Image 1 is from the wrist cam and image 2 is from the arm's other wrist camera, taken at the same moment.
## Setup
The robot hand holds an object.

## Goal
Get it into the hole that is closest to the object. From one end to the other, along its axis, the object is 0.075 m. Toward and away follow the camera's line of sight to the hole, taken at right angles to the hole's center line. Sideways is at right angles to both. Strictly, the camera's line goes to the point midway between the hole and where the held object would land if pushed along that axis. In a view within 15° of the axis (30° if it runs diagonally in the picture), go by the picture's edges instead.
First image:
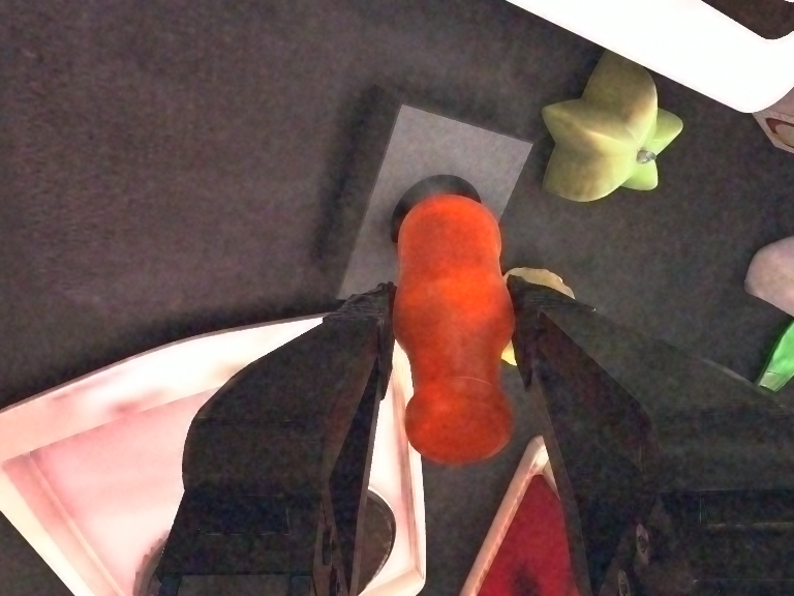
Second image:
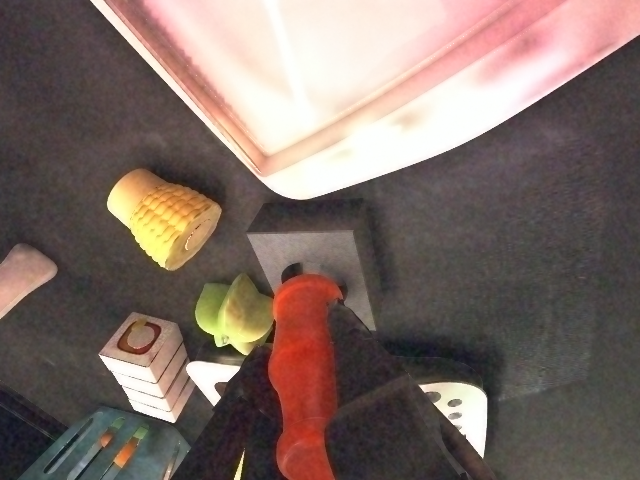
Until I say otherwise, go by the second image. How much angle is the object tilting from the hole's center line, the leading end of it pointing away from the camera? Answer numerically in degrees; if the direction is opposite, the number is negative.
+20.2
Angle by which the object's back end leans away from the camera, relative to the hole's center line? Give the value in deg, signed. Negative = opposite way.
-20.2
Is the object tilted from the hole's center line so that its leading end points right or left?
Left
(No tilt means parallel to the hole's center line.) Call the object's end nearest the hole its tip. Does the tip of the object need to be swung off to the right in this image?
Yes.
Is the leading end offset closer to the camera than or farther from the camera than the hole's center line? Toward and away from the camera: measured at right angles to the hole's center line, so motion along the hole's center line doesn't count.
Closer
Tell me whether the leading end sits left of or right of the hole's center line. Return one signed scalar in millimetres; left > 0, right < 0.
0
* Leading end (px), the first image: (448, 236)
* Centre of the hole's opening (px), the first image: (437, 221)
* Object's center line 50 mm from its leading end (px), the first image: (455, 349)
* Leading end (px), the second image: (308, 300)
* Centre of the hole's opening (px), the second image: (314, 286)
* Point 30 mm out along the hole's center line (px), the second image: (294, 341)
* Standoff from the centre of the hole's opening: 9 mm
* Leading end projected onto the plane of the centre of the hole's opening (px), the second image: (313, 285)
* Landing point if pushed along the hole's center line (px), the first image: (436, 223)
